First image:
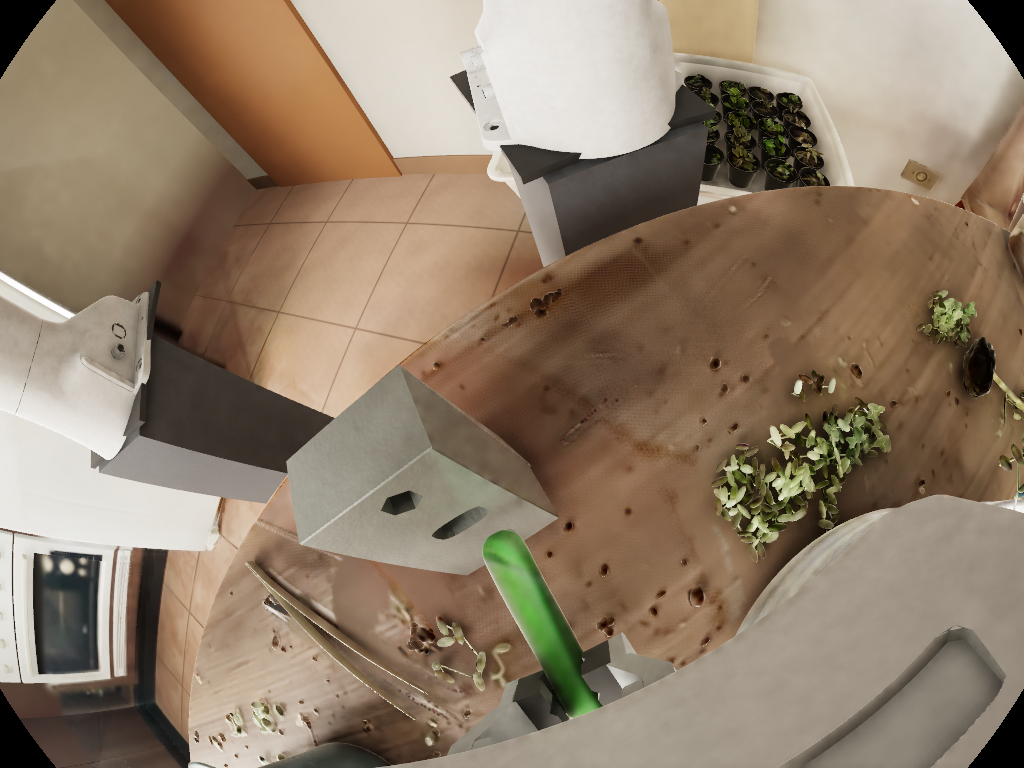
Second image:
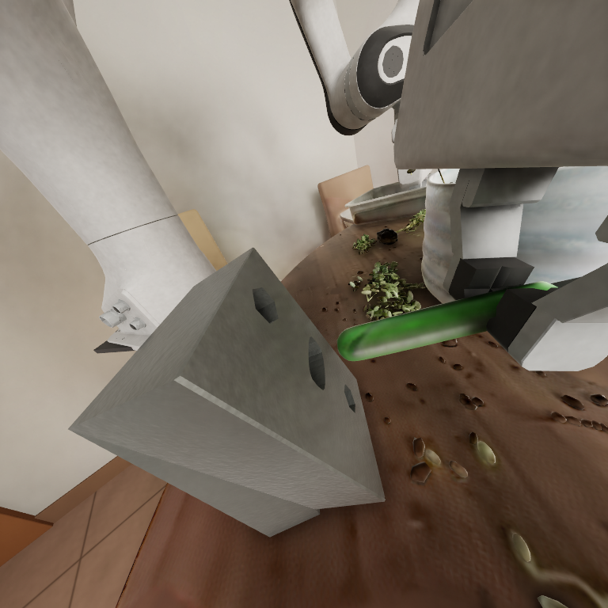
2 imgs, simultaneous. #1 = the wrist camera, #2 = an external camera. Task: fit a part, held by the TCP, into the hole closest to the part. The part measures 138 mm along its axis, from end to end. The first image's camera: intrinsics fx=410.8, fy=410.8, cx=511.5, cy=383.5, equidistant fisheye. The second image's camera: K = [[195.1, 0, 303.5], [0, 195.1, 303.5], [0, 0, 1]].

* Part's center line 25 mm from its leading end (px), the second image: [400, 332]
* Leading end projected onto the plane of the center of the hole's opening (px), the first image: [486, 515]
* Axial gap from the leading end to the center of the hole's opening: 0.8 cm
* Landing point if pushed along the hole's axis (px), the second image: [322, 353]
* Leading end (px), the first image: [495, 533]
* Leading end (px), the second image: [338, 346]
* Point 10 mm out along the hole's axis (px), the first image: [471, 548]
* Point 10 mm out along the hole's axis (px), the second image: [340, 352]
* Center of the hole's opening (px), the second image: [316, 361]
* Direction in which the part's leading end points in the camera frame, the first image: [-0.43, -0.76, 0.49]

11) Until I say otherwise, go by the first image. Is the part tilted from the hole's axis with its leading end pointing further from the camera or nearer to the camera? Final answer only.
Nearer

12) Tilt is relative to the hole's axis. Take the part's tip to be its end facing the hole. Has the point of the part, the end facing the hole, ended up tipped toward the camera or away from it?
Toward the camera

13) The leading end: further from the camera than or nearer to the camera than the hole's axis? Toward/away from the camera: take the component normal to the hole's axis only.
Further

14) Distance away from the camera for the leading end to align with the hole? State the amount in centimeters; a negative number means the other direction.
-0.2
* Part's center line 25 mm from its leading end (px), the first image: [527, 598]

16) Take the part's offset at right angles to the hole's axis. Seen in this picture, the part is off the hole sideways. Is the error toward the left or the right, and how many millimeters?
Toward the right, 9 mm
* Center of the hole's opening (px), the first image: [460, 523]

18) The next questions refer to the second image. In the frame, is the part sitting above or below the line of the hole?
Above

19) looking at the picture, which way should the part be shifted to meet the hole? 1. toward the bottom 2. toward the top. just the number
1

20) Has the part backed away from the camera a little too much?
Yes
